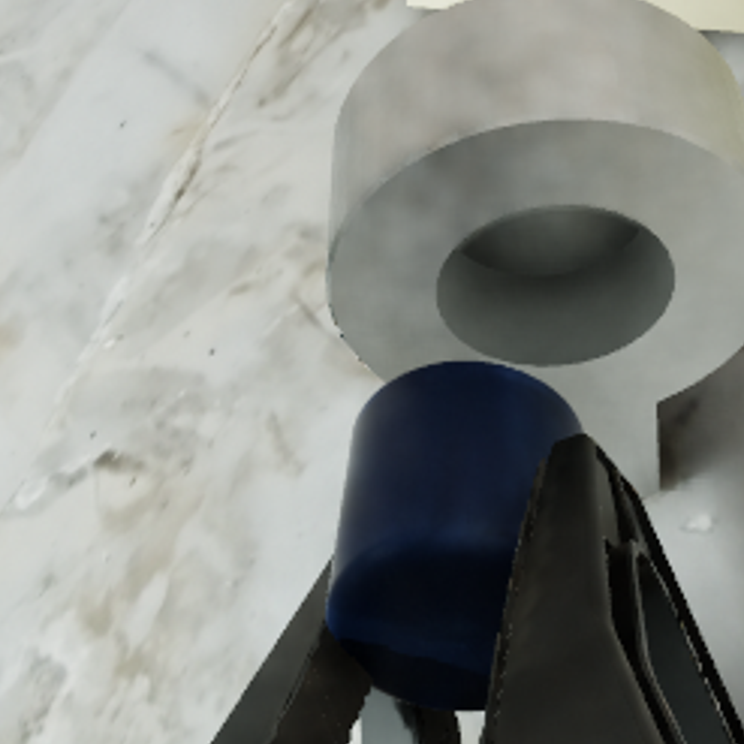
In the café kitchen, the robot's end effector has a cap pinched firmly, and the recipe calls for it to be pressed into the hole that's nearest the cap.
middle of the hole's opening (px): (555, 290)
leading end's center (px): (468, 449)
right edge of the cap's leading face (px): (586, 445)
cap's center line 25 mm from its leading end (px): (459, 633)
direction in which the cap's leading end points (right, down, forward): [0.03, -0.57, 0.82]
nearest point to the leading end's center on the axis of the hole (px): (567, 399)
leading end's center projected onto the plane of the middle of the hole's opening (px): (463, 341)
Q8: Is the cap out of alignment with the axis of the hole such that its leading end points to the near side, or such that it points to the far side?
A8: far side
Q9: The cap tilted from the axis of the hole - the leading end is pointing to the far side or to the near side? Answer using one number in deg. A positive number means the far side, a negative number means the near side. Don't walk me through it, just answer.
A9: 11
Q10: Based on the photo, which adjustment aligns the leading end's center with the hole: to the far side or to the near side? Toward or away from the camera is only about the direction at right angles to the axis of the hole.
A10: near side
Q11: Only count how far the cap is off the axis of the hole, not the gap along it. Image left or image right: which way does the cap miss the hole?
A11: Image left
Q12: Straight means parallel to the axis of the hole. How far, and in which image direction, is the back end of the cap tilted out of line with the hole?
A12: 3° to the left
